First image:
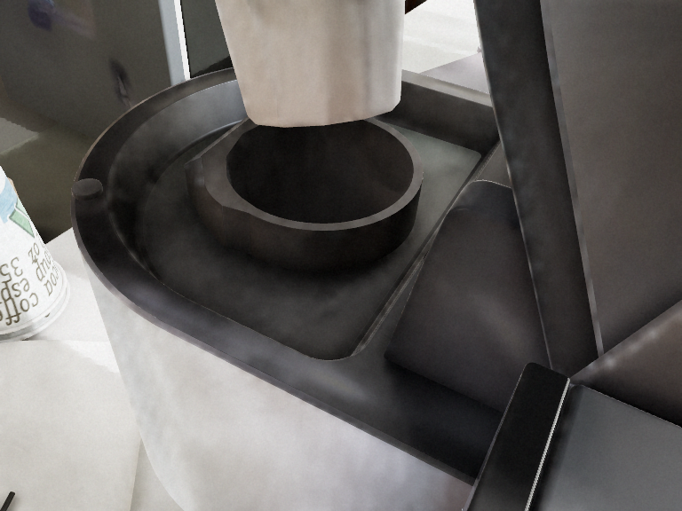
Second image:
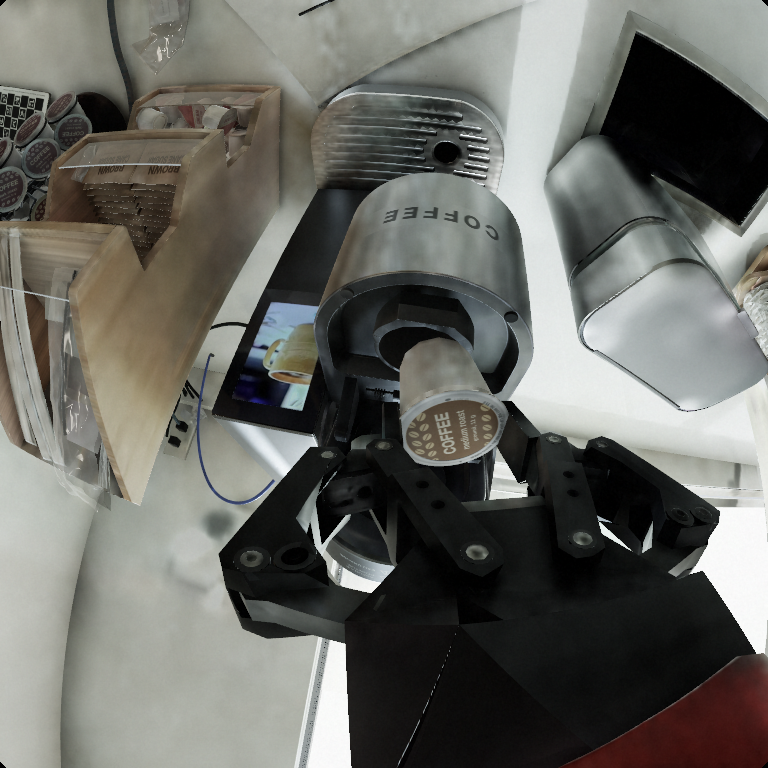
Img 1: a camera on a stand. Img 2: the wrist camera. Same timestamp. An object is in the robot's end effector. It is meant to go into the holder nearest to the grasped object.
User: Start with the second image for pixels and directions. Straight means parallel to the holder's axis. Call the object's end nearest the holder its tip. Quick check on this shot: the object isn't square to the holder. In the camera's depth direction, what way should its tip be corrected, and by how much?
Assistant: Toward the camera, 16°
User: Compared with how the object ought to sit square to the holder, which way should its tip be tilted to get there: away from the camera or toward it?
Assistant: Toward it
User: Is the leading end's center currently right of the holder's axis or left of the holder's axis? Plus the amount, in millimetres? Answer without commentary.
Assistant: Right, 8.2 mm
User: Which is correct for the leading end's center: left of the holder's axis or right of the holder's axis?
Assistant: Right
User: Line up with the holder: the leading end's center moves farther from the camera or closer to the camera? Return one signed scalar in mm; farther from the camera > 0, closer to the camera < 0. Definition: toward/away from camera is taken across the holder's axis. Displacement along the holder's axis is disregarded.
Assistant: 3.5
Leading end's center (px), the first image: (324, 111)
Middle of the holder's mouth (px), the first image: (320, 163)
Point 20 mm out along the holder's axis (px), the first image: (322, 88)
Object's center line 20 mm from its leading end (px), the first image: (315, 25)
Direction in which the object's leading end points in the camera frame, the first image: [0.09, 0.91, 0.39]
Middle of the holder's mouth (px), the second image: (421, 352)
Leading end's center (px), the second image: (435, 365)
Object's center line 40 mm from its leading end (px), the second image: (451, 425)
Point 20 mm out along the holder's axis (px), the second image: (417, 385)
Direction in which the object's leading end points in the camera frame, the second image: [-0.07, -0.69, 0.72]
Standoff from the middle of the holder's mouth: 9.2 mm
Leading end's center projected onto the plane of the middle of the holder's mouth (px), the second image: (437, 350)
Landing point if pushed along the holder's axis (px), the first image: (323, 143)
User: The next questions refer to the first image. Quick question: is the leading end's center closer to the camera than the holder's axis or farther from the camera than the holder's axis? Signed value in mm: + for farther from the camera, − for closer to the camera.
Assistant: 8.9
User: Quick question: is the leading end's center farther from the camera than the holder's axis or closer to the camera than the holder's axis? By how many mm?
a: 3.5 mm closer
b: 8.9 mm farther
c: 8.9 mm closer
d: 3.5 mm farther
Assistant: b
